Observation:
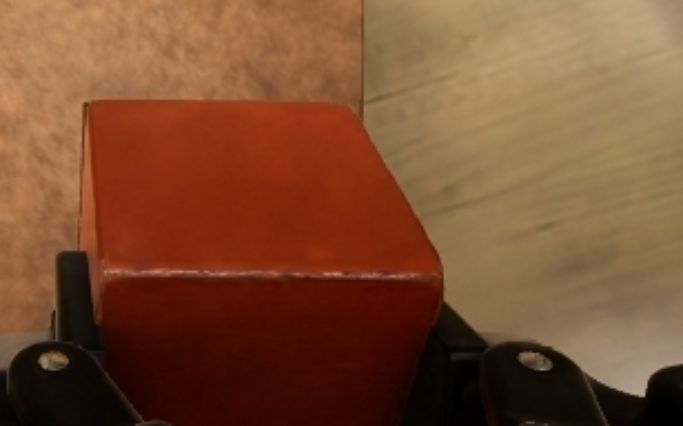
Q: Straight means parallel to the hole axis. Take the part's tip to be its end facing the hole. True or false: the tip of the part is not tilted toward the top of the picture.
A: False

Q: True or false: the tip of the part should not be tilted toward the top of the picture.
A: True

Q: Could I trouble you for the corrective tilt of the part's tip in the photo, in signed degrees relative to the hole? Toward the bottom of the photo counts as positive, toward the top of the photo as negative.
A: +36°

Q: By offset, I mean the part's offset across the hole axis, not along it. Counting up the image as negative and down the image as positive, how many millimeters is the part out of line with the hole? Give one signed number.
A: -1.3 mm

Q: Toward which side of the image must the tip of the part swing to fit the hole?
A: Right

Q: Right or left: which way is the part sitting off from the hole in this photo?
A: right

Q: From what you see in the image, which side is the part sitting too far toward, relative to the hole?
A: The right

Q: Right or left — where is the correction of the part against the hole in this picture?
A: Left
